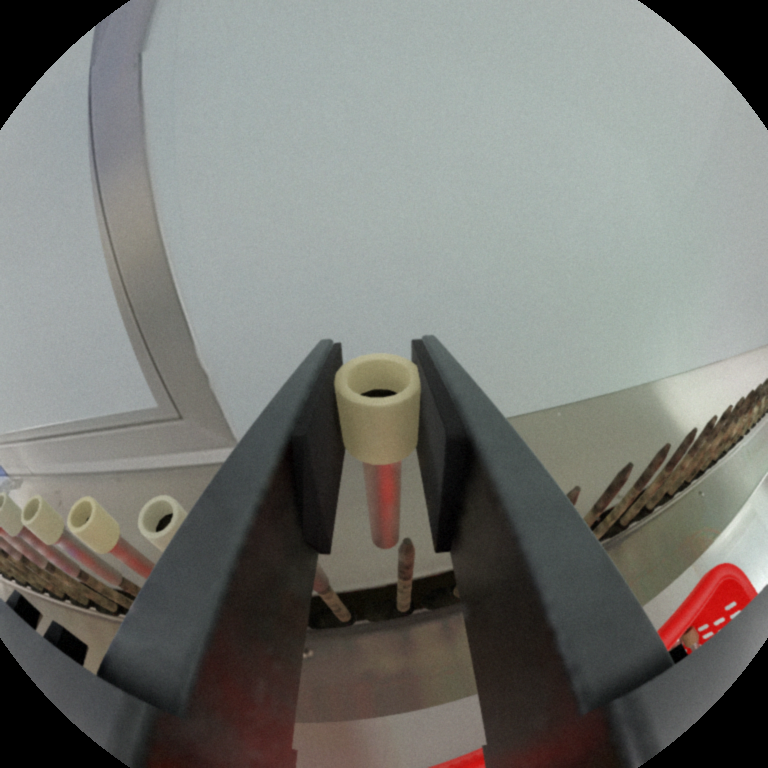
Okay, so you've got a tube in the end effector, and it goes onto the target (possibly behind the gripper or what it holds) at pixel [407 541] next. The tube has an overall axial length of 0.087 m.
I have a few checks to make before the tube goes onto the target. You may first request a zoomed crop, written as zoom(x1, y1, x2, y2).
zoom(340, 470, 440, 570)
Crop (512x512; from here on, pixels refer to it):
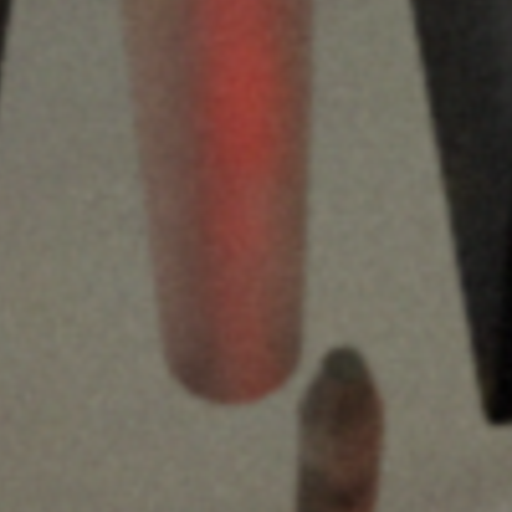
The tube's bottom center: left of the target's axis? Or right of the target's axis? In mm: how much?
Left, 10 mm
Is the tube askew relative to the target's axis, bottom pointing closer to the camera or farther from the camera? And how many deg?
0°
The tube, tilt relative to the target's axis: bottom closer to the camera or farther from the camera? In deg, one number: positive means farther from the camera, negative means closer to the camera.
0
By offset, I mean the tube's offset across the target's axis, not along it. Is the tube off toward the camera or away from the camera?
toward the camera
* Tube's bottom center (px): (232, 342)
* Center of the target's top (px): (343, 364)
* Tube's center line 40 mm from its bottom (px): (220, 88)
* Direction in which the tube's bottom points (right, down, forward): [0.02, 0.80, 0.60]
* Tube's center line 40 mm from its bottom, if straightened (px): (211, 88)
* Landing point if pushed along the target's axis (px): (237, 399)
